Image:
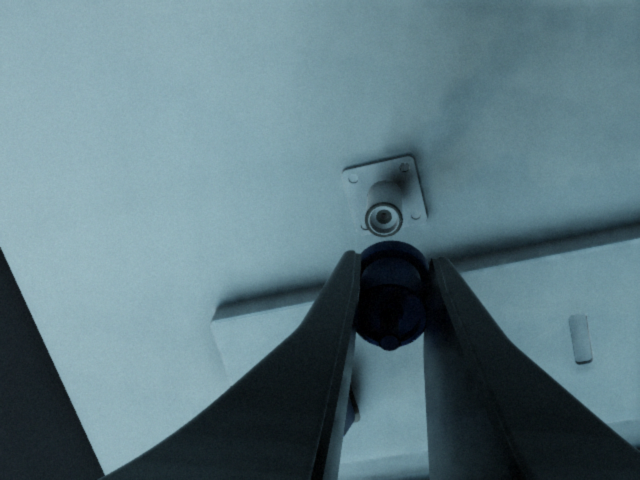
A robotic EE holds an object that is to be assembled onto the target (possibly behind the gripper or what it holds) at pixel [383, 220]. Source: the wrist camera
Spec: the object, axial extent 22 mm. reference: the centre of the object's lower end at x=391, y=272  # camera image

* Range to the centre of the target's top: 17.1 cm
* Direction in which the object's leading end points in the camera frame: [0.09, -0.49, 0.87]
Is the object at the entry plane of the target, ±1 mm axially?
No
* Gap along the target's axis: 26.1 mm
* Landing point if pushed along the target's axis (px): x=392, y=220
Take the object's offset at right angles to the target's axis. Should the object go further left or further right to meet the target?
left
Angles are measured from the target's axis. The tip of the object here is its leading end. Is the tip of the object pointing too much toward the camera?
Yes
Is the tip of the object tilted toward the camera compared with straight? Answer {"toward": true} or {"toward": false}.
{"toward": true}
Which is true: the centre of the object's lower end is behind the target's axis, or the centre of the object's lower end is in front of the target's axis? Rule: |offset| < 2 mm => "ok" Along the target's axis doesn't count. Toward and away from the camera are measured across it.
ok
